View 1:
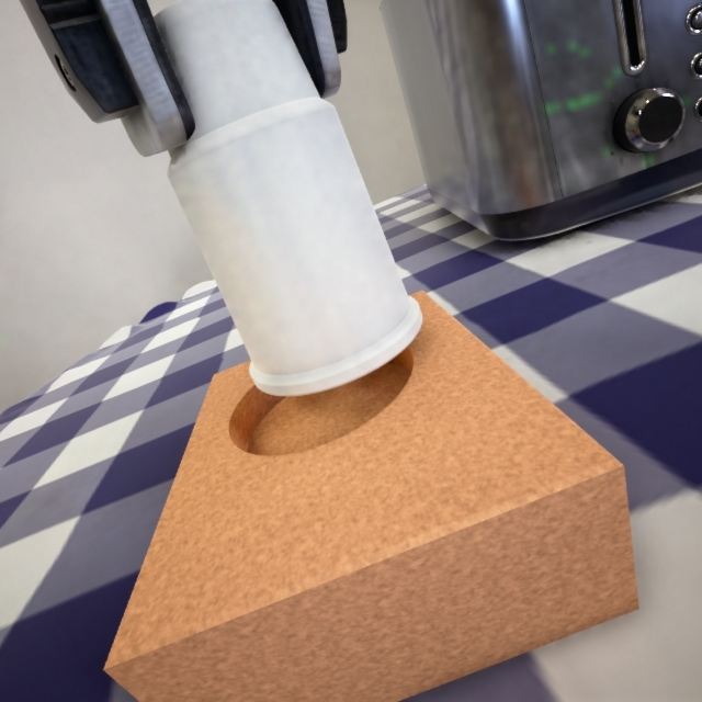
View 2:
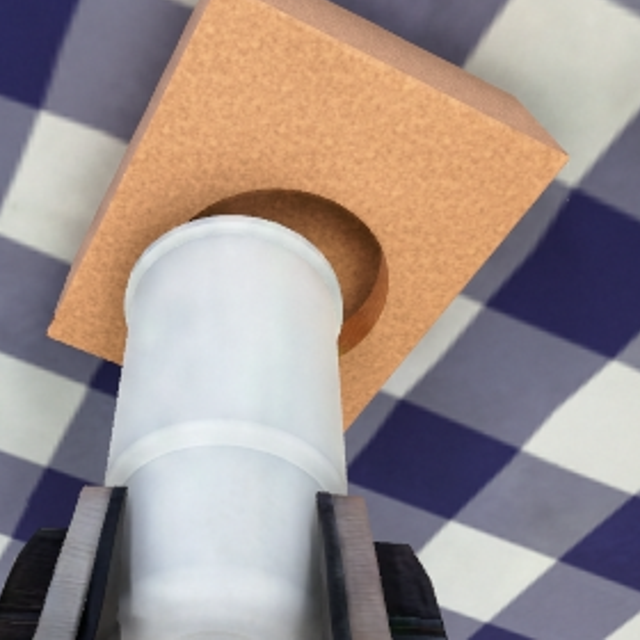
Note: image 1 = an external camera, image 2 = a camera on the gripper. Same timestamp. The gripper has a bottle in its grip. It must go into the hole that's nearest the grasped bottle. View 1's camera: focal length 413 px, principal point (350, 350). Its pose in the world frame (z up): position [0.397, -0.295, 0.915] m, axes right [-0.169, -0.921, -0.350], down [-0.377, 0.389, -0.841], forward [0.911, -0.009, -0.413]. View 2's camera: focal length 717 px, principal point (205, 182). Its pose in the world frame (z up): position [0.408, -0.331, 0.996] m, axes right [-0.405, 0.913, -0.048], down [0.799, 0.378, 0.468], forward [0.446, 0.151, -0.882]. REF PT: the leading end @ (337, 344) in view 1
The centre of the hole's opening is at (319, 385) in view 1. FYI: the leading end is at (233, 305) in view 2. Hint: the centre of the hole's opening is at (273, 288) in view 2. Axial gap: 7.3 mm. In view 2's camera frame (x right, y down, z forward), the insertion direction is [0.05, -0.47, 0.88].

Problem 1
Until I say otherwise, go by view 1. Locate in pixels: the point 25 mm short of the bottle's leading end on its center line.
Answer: (298, 252)
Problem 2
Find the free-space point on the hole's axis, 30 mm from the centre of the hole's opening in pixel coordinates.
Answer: (268, 278)
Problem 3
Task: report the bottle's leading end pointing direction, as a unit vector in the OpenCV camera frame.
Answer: [0.35, 0.85, 0.40]
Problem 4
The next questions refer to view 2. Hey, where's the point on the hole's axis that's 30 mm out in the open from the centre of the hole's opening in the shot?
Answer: (279, 386)
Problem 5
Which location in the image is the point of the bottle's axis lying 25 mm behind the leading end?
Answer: (229, 392)
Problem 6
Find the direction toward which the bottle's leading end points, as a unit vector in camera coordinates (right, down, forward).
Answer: [0.06, -0.48, 0.88]
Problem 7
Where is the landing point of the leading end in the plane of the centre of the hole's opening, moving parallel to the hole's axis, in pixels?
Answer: (233, 285)
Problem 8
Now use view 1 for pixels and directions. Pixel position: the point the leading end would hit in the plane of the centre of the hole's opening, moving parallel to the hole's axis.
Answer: (347, 367)
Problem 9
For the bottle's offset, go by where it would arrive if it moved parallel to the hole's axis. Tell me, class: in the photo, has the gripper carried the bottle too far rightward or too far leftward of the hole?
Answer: It has carried it too far rightward.
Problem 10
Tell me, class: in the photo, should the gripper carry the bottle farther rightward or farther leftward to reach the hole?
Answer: It should carry it farther leftward.
